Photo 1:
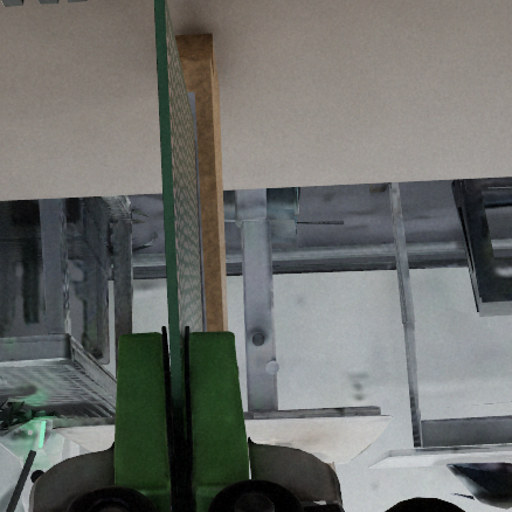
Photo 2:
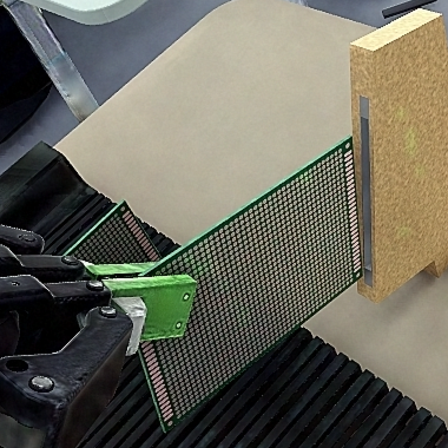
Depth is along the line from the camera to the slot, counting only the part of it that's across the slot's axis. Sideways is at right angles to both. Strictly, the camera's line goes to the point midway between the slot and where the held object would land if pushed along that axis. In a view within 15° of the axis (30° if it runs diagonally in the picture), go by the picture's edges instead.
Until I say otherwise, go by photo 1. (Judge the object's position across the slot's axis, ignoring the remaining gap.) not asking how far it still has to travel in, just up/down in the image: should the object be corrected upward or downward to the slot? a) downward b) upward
a

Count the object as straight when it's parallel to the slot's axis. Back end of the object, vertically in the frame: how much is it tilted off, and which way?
3°, up

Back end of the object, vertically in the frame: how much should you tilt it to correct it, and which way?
3°, down

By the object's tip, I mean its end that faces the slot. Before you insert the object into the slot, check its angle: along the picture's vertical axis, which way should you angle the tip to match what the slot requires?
Up

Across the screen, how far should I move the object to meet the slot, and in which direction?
0.8 mm to the left

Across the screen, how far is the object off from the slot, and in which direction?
0.8 mm to the right
